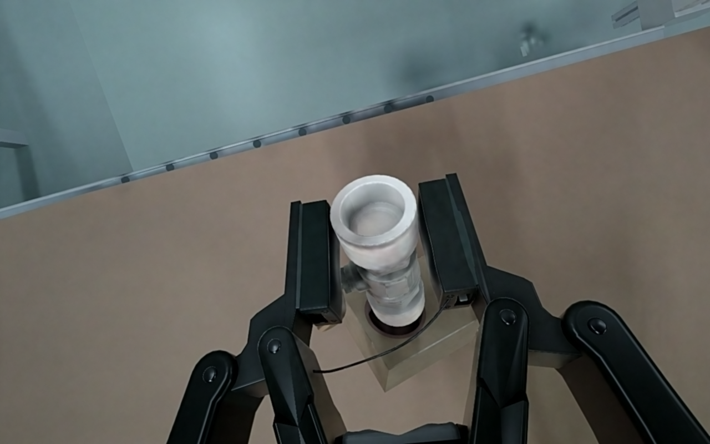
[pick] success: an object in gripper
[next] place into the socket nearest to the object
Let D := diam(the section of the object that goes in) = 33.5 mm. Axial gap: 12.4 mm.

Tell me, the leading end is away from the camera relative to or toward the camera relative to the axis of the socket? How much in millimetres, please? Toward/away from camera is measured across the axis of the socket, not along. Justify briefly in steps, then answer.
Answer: Leading end at [397, 300], socket at [395, 310]
Gap along the axis ≈ 12.4 mm
Pushed straight in, it lands at [395, 311]
Its miss has a component of 0.7 px toward the camera
Scale that way ≈ 1.29 px/mm
Offset = 0.7 / 1.29 = 0.5 mm
Answer: Toward, 0.5 mm
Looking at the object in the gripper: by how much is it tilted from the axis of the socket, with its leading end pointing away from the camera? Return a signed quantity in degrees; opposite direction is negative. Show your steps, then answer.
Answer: Leading end at [397, 300]
50 mm back along its center line: [387, 265]
If it were straight, that would be at [407, 243]
The difference has a component of 20.4 px toward the camera
At about 1.39 px/mm, that's 20.4 / 1.39 = 14.7 mm
Its back end leans asin(14.7 / 50) = 17° that way, so its leading end points away from the camera
Answer: +17
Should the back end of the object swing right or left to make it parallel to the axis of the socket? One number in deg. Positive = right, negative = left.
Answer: +9
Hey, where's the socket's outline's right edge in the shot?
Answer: [422, 316]
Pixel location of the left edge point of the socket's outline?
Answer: [368, 304]
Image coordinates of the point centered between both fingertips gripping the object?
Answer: [373, 200]
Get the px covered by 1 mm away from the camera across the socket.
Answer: 1.3
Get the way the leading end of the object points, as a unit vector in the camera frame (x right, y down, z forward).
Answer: [0.20, 0.55, 0.81]
